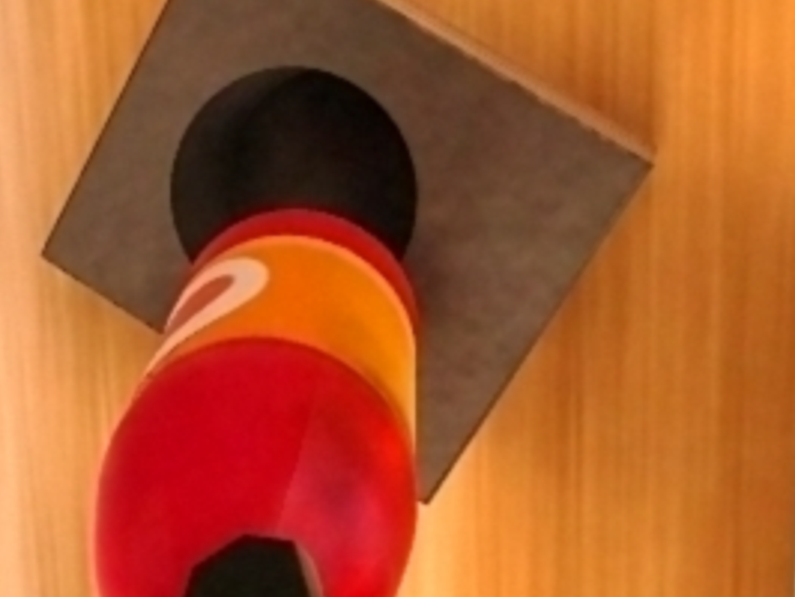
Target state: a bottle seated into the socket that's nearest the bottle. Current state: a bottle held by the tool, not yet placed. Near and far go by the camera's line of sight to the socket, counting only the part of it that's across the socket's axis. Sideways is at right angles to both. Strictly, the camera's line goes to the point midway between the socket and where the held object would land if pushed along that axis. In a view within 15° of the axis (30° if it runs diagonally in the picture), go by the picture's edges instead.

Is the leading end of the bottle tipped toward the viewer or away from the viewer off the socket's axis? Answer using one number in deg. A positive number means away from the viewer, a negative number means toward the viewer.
4

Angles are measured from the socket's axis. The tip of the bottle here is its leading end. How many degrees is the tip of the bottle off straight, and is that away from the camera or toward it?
4°, away from the camera

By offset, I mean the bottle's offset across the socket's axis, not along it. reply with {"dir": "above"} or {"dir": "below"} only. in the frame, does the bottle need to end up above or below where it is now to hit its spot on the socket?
{"dir": "above"}

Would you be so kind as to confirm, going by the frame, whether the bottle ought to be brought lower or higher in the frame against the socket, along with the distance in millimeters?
Higher, 16.0 mm

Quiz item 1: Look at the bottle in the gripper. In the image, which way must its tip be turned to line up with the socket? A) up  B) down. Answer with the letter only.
B

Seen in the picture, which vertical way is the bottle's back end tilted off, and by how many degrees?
Down, 14°

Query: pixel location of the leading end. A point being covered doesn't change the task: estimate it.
(297, 321)

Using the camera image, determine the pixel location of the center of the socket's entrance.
(290, 197)

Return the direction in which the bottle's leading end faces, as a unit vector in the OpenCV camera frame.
[0.11, -0.42, 0.90]

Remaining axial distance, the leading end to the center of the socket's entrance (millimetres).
10.9 mm

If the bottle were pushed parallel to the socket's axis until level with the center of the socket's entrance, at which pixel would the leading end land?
(316, 308)

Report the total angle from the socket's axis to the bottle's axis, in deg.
15°
